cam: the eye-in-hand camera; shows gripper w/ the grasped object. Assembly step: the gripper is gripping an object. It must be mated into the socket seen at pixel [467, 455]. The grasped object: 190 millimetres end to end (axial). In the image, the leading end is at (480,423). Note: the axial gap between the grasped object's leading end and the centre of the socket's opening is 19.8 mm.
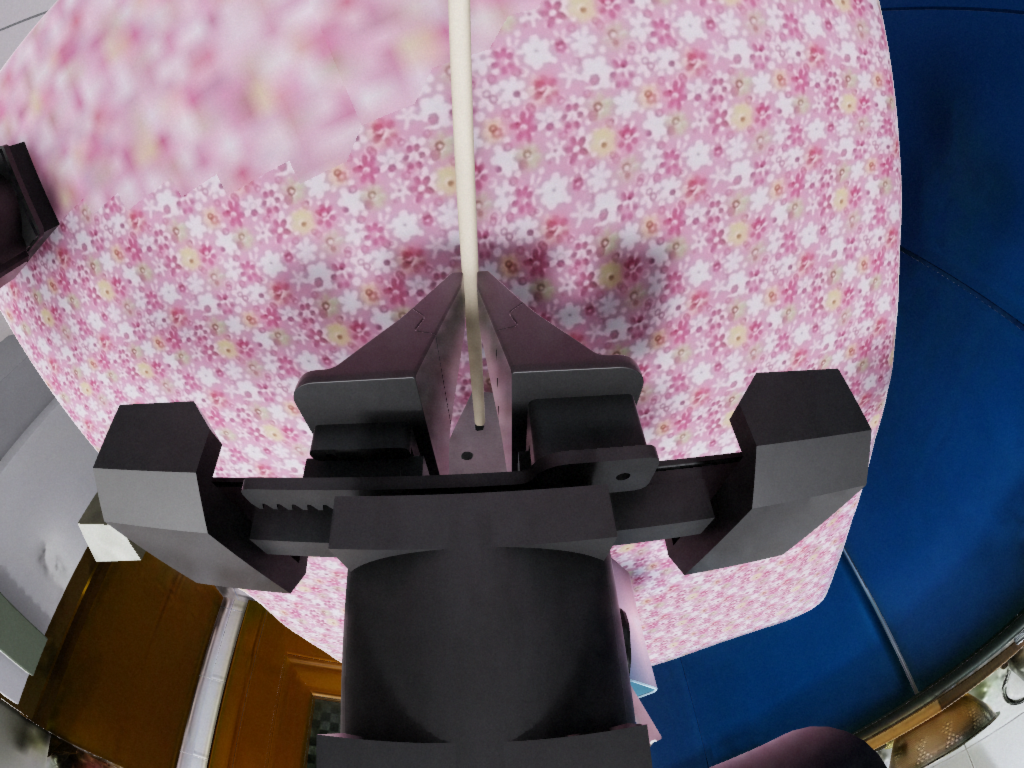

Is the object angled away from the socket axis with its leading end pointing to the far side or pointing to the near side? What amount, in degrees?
0.9° to the far side
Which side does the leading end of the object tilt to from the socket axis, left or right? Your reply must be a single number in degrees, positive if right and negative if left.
-0.4
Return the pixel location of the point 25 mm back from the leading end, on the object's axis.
(476,374)
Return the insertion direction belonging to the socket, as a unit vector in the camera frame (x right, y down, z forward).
[0.02, 0.83, 0.56]
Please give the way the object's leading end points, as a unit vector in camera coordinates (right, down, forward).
[0.01, 0.82, 0.57]
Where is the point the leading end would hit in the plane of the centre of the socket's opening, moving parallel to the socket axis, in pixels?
(483,457)
